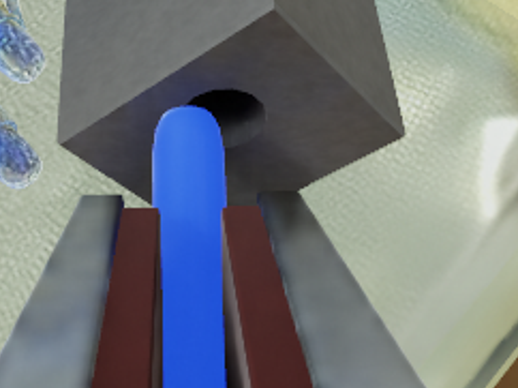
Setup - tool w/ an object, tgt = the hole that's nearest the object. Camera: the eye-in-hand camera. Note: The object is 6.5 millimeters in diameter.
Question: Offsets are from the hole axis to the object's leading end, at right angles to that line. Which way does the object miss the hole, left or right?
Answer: left
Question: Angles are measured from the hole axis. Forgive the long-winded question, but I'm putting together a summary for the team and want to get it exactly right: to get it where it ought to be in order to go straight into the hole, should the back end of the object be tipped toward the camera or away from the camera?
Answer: Toward
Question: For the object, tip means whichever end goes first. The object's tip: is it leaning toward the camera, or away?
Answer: toward
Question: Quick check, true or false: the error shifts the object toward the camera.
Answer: True
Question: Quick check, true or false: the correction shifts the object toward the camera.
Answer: False
